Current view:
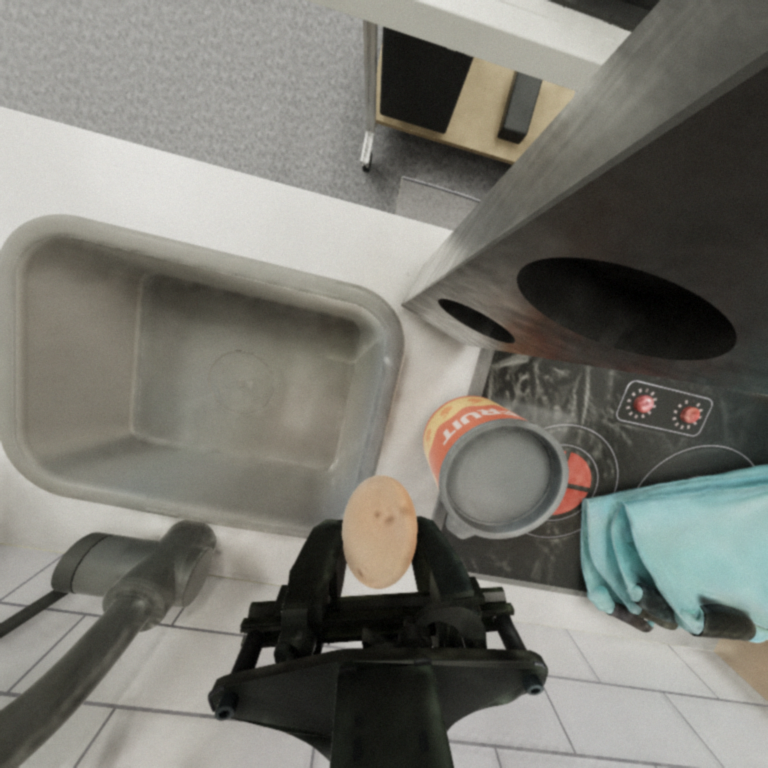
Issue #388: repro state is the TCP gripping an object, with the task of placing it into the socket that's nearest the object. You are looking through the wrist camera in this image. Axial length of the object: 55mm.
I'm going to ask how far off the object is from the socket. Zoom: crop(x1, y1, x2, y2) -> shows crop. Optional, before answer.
crop(120, 220, 590, 690)
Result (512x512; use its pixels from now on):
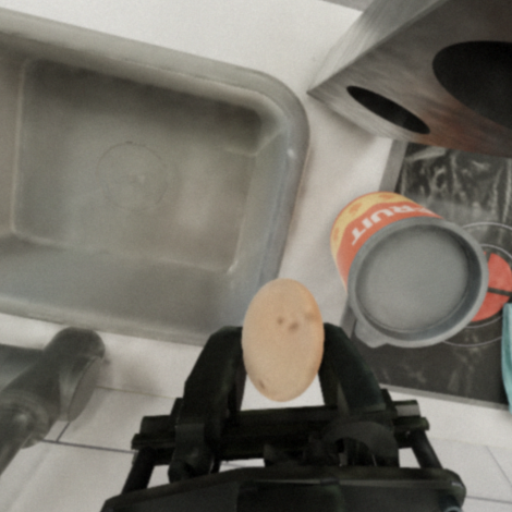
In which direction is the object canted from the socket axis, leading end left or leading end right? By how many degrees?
Left, 27 deg
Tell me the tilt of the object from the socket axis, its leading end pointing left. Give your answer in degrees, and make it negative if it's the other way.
27
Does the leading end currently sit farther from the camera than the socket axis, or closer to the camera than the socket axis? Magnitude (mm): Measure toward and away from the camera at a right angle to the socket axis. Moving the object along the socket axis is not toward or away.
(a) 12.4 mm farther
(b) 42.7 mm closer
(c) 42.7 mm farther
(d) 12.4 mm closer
a
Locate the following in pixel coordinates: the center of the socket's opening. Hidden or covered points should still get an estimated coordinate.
x=386, y=110
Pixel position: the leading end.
x=285, y=281
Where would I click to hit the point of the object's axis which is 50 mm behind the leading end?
x=281, y=382
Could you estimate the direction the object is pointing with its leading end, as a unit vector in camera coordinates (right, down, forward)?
[0.04, -0.99, -0.15]
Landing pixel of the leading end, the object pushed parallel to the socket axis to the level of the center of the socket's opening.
x=385, y=118
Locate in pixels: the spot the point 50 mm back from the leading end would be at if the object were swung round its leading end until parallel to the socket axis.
x=231, y=368
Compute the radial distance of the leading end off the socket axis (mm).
12.4 mm
